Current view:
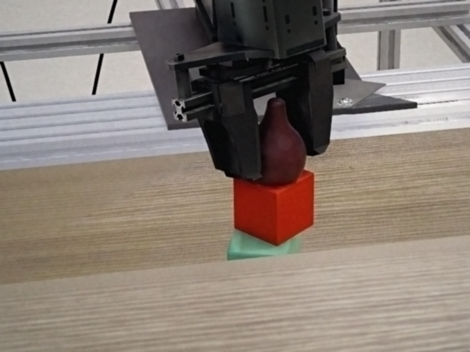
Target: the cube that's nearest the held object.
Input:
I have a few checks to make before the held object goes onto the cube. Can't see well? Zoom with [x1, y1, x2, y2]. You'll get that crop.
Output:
[160, 70, 330, 240]
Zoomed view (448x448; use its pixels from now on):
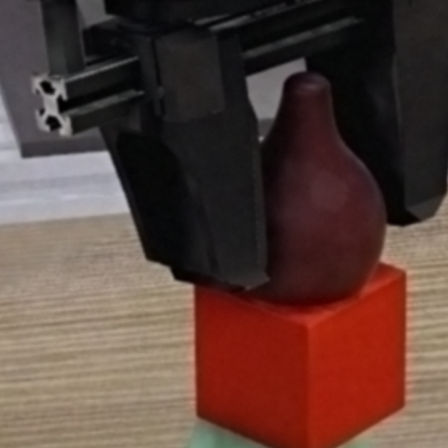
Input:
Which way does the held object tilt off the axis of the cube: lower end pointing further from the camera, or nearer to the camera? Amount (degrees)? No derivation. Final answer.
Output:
3.9° further
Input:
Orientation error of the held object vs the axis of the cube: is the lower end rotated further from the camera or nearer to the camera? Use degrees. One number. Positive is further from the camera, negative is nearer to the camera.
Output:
3.9
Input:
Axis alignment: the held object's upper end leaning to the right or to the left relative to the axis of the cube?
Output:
right
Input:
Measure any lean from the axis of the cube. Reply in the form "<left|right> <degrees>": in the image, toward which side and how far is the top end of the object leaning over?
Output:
right 3.4
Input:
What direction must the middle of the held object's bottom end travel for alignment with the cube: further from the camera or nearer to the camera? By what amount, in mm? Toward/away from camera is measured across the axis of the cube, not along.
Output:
0 mm
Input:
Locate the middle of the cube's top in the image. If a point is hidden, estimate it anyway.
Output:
[298, 275]
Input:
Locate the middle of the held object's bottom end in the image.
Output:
[295, 268]
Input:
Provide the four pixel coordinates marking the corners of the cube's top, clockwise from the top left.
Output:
[188, 281], [288, 228], [409, 269], [309, 325]
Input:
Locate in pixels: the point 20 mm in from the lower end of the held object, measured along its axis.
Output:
[301, 173]
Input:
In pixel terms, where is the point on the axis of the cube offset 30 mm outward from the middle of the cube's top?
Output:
[297, 126]
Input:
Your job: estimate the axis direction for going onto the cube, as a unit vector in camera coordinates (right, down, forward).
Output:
[0.02, 0.90, 0.44]
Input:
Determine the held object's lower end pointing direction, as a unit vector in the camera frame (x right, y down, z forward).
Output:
[-0.04, 0.86, 0.50]
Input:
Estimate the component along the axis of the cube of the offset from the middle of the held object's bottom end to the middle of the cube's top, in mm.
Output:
2
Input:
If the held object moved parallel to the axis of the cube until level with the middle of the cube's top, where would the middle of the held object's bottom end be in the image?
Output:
[295, 276]
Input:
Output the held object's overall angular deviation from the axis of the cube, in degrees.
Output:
5.2
